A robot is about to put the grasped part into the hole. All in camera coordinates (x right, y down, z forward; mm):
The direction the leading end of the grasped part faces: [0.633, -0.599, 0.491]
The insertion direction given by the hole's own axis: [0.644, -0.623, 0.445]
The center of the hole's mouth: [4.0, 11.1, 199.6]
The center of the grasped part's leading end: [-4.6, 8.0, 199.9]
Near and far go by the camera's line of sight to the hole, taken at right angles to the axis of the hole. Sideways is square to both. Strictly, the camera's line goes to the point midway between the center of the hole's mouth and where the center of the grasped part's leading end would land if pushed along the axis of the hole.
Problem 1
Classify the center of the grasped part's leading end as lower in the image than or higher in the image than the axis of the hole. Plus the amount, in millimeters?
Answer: 8 mm higher
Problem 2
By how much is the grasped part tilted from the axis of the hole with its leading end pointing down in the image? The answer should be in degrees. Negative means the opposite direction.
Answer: 0
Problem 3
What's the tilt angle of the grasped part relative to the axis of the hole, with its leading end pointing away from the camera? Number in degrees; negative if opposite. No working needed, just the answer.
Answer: 3
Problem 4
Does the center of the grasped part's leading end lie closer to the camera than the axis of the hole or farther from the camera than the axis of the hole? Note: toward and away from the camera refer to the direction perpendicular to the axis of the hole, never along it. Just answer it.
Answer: Farther
